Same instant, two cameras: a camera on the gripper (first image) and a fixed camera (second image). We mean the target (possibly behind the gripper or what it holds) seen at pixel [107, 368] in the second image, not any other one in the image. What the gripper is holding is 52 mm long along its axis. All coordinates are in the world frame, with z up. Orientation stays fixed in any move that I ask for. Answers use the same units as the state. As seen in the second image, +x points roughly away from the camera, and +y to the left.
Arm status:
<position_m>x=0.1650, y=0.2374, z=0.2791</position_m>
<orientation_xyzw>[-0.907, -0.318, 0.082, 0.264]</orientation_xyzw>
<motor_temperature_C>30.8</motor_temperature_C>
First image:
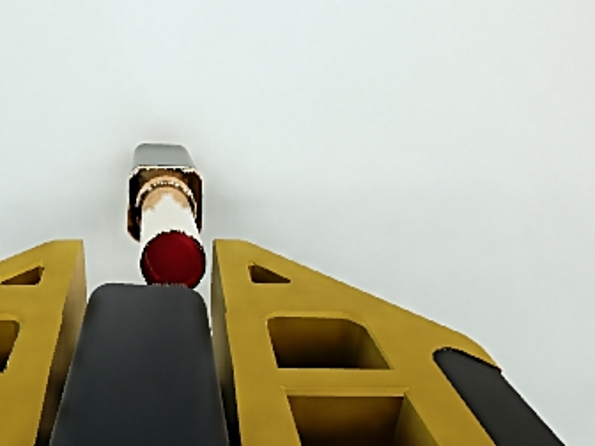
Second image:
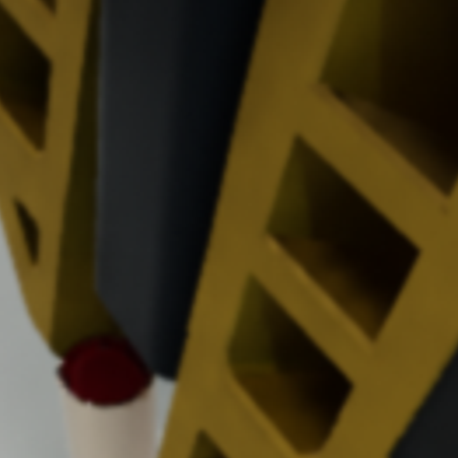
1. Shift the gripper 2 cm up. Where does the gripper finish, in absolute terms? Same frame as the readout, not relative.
x=0.1650, y=0.2374, z=0.2991
